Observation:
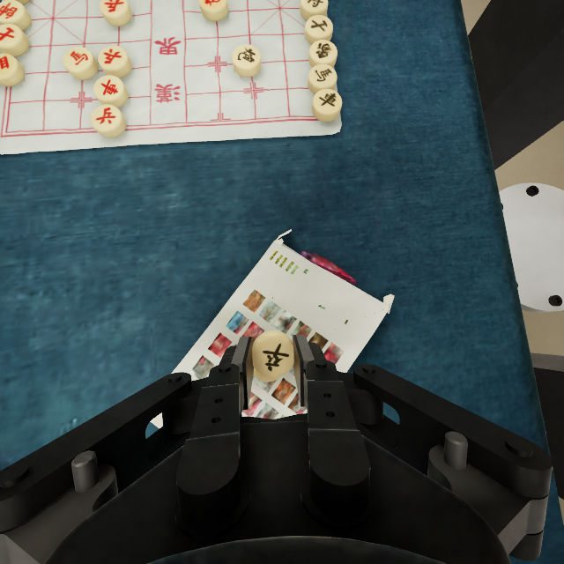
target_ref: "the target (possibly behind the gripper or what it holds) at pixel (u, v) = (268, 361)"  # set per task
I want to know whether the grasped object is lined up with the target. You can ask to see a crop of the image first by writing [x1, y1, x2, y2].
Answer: [220, 280, 330, 390]
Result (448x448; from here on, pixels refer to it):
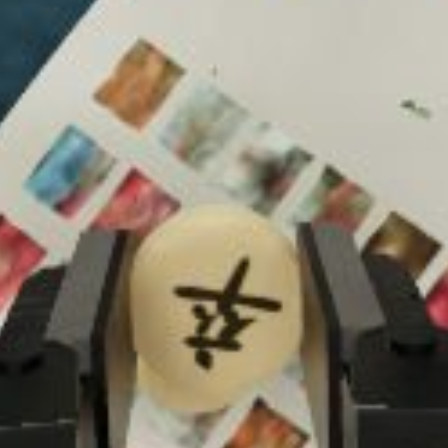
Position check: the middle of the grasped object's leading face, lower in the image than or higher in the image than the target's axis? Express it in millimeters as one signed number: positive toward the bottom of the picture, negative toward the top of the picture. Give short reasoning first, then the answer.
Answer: Leading end at (216, 285), target at (195, 331)
Gap along the axis ≈ 15.3 mm
Pushed straight on, it lands at (217, 278)
Its miss has a component of 53.0 px toward the top of the picture
Scale that way ≈ 6.48 px/mm
Offset = 53.0 / 6.48 = 8.2 mm
So: -8.2
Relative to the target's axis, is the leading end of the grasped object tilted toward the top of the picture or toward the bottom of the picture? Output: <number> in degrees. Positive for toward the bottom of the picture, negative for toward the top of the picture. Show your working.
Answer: Leading end at (216, 285)
10 mm back along its center line: (216, 313)
If it were straight, that would be at (215, 291)
The difference has a component of 22.5 px toward the bottom of the picture
At about 7.51 px/mm, that's 22.5 / 7.51 = 3.0 mm
Its back end leans asin(3.0 / 10) = 17° that way, so its leading end points toward the top of the picture
So: -17
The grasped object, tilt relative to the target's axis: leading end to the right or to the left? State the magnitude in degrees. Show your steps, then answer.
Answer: Leading end at (216, 285)
10 mm back along its center line: (216, 313)
If it were straight, that would be at (215, 291)
The difference has a component of 1.6 px to the right
At about 7.34 px/mm, that's 1.6 / 7.34 = 0.2 mm
Its back end leans asin(0.2 / 10) = 1° that way, so its leading end points to the left
So: Left, 1 degree
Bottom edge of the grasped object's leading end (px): (215, 367)
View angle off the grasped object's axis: 22 degrees
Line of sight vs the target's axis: 7 degrees
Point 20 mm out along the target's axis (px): (191, 347)
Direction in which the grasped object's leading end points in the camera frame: [-0.04, -0.13, 0.99]
